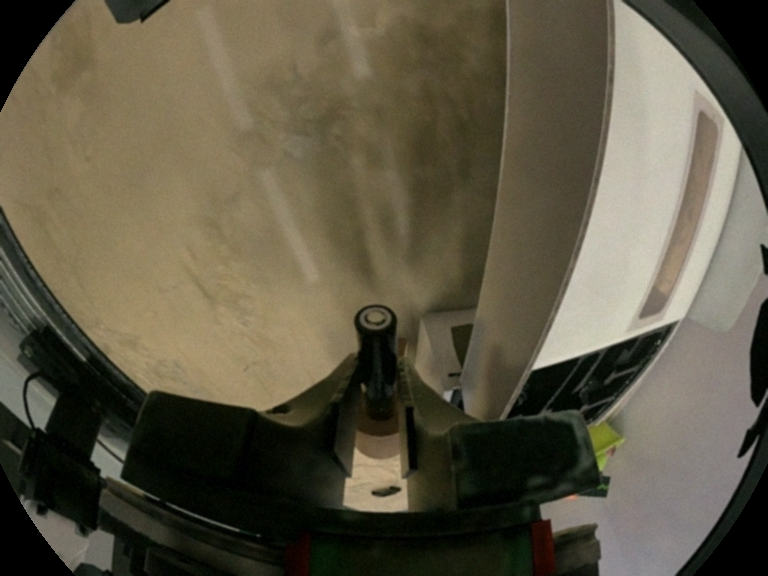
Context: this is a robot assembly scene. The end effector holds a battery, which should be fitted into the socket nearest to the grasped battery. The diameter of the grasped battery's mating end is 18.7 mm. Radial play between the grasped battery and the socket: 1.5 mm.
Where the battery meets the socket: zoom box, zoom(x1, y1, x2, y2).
zoom(300, 310, 430, 440)
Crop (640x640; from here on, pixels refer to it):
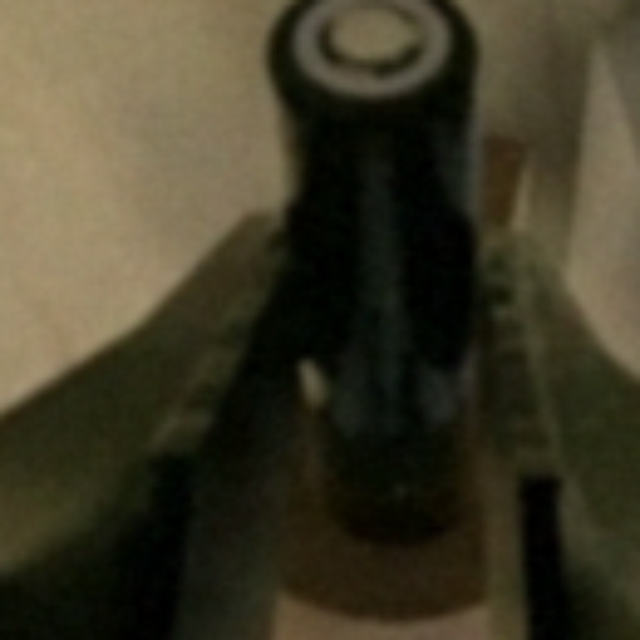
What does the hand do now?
It's lined up and straight, so slide it straight in.
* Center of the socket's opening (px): (395, 468)
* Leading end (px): (392, 437)
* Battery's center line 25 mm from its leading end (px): (386, 317)
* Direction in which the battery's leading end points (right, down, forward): [0.01, 0.79, 0.61]
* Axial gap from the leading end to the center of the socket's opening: 0.0063 m
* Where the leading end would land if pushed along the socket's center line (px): (393, 463)
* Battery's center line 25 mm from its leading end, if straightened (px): (389, 316)
